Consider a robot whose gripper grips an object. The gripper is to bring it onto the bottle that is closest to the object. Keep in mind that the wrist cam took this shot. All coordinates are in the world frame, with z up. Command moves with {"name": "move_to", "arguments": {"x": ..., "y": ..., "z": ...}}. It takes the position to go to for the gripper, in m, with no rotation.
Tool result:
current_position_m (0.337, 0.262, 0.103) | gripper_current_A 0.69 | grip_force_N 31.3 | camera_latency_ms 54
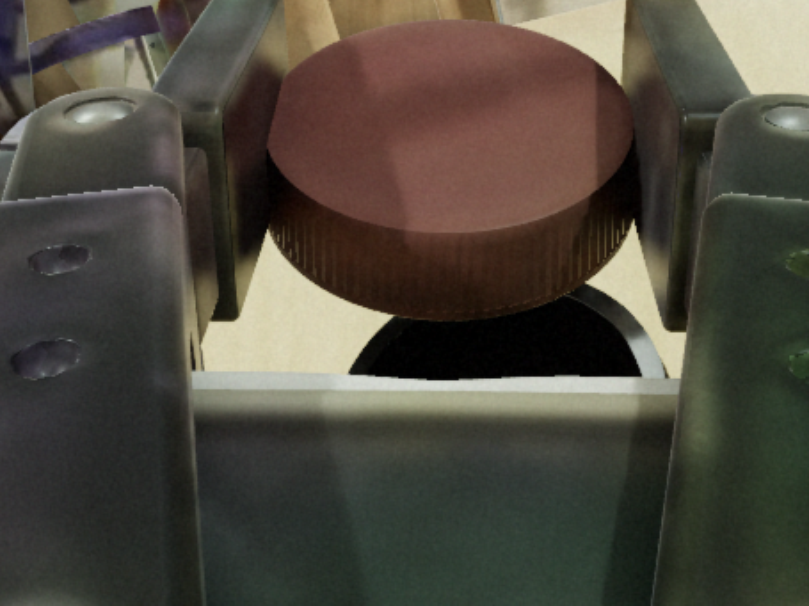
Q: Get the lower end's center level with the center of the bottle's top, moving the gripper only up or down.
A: {"name": "move_to", "arguments": {"x": 0.337, "y": 0.262, "z": 0.094}}

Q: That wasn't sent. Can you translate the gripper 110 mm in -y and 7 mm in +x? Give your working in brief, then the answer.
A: Now at (0.337, 0.262, 0.103)
Move by (0.007, -0.110, 0.000)
x: 0.337 + 0.007 = 0.344
y: 0.262 - 0.110 = 0.152
z: 0.103 + 0.000 = 0.103
Answer: {"name": "move_to", "arguments": {"x": 0.344, "y": 0.152, "z": 0.103}}
